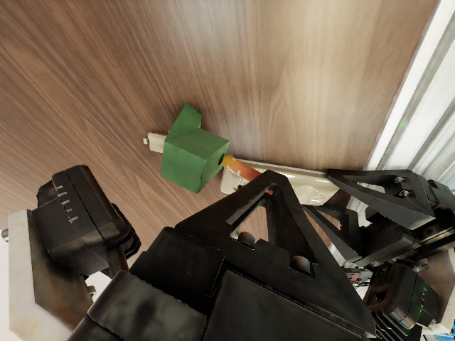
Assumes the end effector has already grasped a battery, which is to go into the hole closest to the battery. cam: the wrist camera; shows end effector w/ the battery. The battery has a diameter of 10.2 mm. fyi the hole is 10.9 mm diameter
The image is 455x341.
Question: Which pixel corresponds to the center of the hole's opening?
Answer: (221, 159)
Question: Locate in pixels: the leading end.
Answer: (225, 159)
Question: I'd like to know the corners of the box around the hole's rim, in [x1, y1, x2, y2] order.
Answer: [218, 152, 224, 165]
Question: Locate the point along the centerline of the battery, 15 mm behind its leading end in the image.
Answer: (241, 169)
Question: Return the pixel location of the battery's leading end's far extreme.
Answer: (226, 160)
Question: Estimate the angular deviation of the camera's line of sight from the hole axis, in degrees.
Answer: 76.7
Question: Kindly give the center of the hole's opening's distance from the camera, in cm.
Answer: 13.5 cm
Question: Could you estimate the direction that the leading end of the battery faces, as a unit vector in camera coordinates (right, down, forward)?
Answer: [-0.82, -0.49, 0.29]
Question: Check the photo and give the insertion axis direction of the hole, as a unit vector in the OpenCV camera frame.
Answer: [-0.90, -0.41, 0.17]
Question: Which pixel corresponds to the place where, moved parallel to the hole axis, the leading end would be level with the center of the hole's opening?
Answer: (220, 158)
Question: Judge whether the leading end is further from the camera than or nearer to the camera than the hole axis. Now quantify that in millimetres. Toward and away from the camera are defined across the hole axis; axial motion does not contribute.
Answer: Unclear from this view: probably between 13.0 mm nearer and 2.0 mm further. I'd look again from closer, or from another side.
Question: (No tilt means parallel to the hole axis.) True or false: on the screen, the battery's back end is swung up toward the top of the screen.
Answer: False
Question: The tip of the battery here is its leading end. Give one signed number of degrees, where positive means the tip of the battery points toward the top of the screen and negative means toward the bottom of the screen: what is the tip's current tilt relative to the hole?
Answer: 6.1
